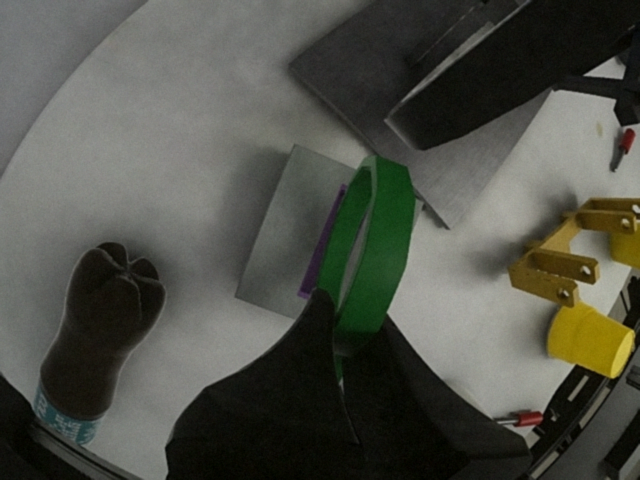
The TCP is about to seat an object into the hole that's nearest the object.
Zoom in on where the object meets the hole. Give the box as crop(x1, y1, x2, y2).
crop(260, 100, 480, 320)
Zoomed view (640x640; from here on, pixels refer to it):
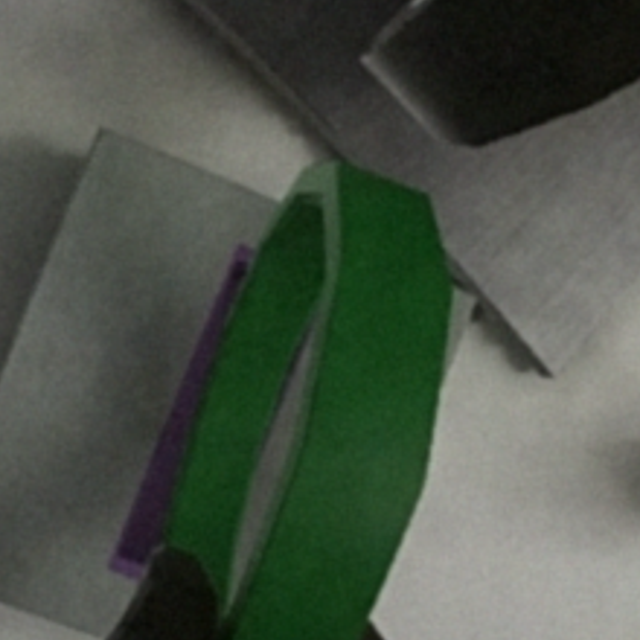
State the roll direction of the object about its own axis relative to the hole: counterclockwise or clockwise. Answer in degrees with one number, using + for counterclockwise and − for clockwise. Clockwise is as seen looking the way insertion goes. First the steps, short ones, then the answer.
Across its leading end, its midline runs from [205, 378] to [272, 399]
Matched to the hole, that would run from [206, 375] to [271, 402]
So it's rolled about 5° counterclockwise
Final answer: 5
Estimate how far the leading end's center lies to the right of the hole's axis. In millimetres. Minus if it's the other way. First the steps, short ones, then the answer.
Leading end at [239, 389], hole at [219, 426]
Gap along the axis ≈ 14.8 mm
Pushed straight in, it lands at [223, 382]
Its miss has a component of 3.7 px right
Scale that way ≈ 5.28 px/mm
Offset = 3.7 / 5.28 = 0.7 mm
Final answer: 0.7
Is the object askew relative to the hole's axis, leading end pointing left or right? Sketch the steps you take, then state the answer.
Leading end at [239, 389]
50 mm back along its center line: [286, 484]
If it were straight, that would be at [326, 425]
The difference has a component of 37.2 px left
At about 8.44 px/mm, that's 37.2 / 8.44 = 4.4 mm
Its tail end leans asin(4.4 / 50) = 5° that way, so its leading end points right
Final answer: Right
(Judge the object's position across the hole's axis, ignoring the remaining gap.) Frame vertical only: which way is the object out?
Toward the top
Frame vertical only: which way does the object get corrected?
Toward the bottom
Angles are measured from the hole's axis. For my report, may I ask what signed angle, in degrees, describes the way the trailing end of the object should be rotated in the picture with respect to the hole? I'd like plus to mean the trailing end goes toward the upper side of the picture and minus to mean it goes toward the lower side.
+8°
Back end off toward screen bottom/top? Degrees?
Toward screen bottom, 8°
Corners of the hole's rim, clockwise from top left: [237, 259], [320, 295], [201, 586], [116, 556]
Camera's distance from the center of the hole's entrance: 16.3 cm
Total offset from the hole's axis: 8.2 mm
